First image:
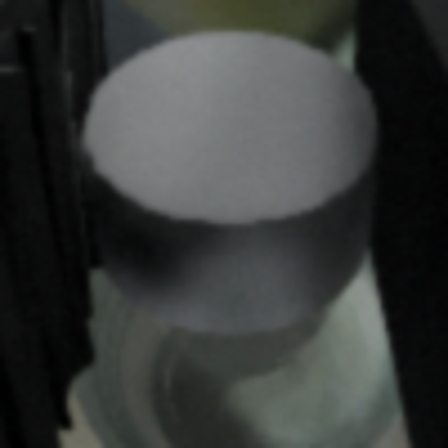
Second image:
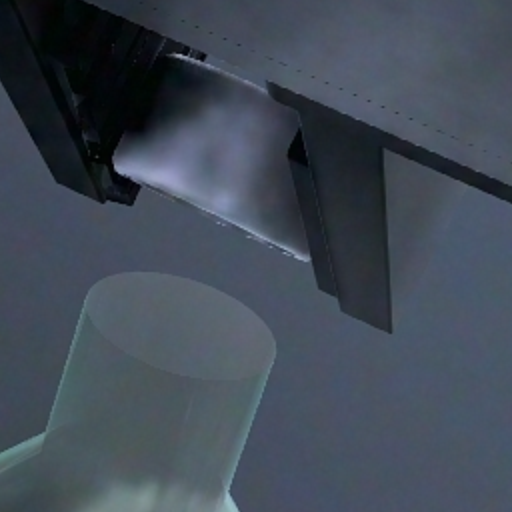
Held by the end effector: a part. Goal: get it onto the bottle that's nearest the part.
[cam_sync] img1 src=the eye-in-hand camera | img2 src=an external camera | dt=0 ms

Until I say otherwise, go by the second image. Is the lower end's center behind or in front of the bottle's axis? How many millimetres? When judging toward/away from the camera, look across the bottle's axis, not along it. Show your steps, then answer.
Lower end at [210, 216], bottle at [181, 324]
Gap along the axis ≈ 13.7 mm
Pushed straight on, it lands at [176, 321]
Its miss has a component of 1.8 px away from the viewer
Scale that way ≈ 4.3 px/mm
Offset = 1.8 / 4.3 = 0.4 mm
Answer: Behind, 0.4 mm

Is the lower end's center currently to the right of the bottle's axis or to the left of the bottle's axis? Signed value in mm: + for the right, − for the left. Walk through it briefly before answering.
Lower end at [210, 216], bottle at [181, 324]
Gap along the axis ≈ 13.7 mm
Pushed straight on, it lands at [176, 321]
Its miss has a component of 5.4 px to the left
Scale that way ≈ 9.02 px/mm
Offset = 5.4 / 9.02 = 0.6 mm
Answer: -0.6

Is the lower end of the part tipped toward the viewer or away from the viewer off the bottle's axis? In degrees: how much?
Toward, 28°

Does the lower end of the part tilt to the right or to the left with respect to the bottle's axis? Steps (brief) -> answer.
Lower end at [210, 216]
10 mm back along its center line: [250, 132]
If it were straight, that would be at [236, 135]
The difference has a component of 12.4 px to the right
At about 9.31 px/mm, that's 12.4 / 9.31 = 1.3 mm
Its tail end leans asin(1.3 / 10) = 7° that way, so its lower end points to the left
Answer: Left
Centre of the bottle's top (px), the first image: [241, 263]
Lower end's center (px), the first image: [232, 230]
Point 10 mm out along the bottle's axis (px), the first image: [240, 241]
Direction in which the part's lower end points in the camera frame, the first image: [0.00, 0.77, 0.64]
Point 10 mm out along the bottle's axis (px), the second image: [206, 247]
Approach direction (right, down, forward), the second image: [-0.24, 0.84, 0.49]
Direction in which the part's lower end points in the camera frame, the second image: [-0.43, 0.90, 0.04]
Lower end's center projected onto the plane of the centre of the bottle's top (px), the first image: [234, 261]
